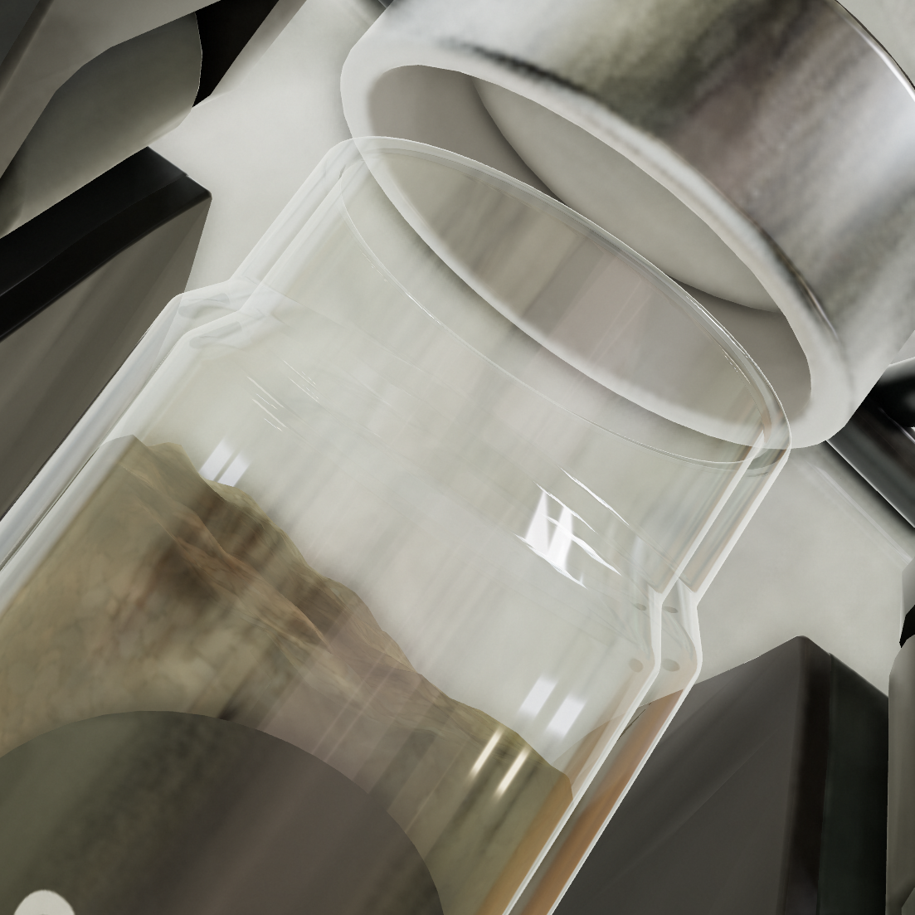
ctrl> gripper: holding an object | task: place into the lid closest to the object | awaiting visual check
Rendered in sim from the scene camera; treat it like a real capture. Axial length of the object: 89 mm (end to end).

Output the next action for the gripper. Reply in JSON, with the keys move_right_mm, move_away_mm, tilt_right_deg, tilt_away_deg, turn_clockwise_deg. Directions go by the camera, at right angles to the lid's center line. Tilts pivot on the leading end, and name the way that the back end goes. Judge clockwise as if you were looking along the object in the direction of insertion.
{"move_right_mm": -0.9, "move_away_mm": 1.6, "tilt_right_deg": -4, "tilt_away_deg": 2, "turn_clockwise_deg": 0}
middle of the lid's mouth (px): (563,268)
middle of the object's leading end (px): (538,319)
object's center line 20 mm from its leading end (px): (381,544)
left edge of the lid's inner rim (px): (359,112)
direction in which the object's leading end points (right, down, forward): [0.58, -0.80, 0.16]
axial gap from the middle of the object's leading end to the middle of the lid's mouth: 4.8 mm
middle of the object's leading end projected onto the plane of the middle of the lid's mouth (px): (577,270)
